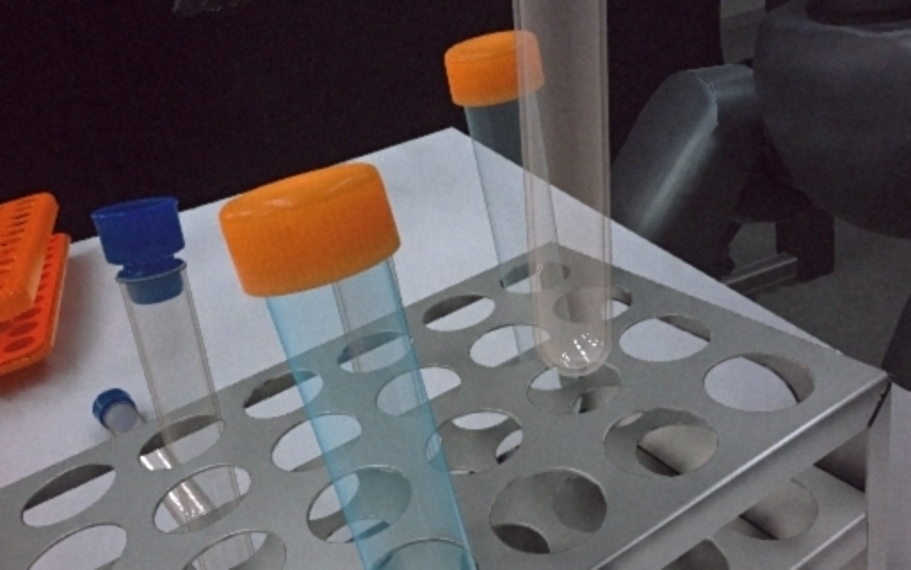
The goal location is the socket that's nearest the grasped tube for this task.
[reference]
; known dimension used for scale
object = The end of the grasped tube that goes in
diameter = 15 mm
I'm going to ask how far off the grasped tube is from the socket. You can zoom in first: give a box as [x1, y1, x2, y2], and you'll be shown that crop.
[360, 140, 790, 570]
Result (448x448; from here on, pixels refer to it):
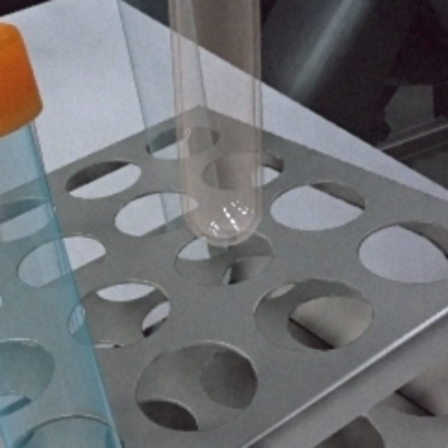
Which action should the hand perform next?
Tilt the grasped tube's upper end 6 degrees to the left and 5 degrees nearer to the camera, pivoting on its lower end. Then guide it straight in.
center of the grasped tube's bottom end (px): [223, 241]
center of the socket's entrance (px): [223, 255]
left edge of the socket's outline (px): [174, 262]
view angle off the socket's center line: 56 degrees
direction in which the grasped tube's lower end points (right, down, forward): [0.09, 0.93, 0.35]
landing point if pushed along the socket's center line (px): [225, 253]
